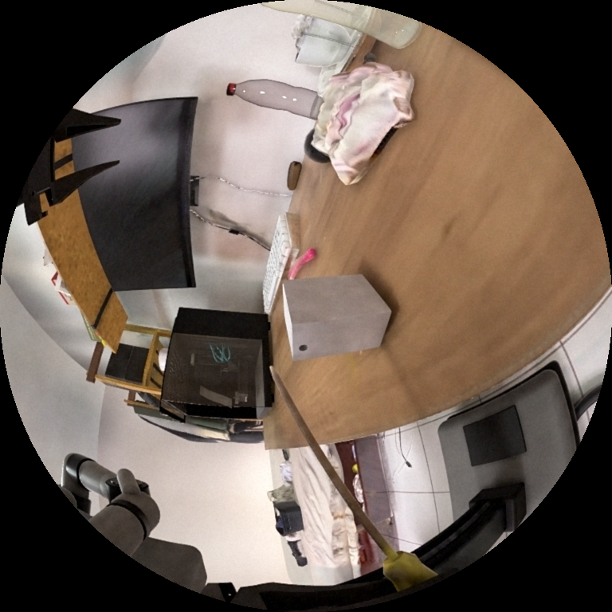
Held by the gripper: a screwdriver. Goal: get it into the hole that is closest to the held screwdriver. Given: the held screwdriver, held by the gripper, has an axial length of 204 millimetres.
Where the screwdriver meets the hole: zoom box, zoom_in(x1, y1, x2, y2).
zoom_in(220, 330, 330, 440)
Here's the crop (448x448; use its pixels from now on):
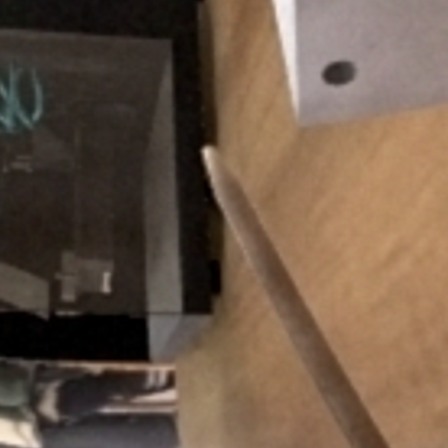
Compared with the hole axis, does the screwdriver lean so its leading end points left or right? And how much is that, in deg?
Left, 17°
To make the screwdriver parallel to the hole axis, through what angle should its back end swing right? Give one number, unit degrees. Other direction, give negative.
-17
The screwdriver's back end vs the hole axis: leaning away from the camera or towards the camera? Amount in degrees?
Away, 2°
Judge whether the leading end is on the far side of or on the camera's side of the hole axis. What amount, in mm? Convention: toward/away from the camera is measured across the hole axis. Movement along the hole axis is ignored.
Far side, 10 mm
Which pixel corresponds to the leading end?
(208, 149)
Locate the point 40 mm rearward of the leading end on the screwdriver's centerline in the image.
(331, 378)
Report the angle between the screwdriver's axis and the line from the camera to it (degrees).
55°
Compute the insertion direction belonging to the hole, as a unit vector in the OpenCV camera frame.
[-0.19, -0.59, 0.78]
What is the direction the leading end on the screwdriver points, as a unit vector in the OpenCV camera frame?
[-0.47, -0.55, 0.69]
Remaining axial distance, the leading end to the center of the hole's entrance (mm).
2 mm
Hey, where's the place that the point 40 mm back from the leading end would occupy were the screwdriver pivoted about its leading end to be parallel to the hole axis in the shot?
(240, 401)
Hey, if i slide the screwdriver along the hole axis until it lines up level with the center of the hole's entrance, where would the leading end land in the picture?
(207, 138)
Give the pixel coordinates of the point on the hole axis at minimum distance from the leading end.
(342, 85)
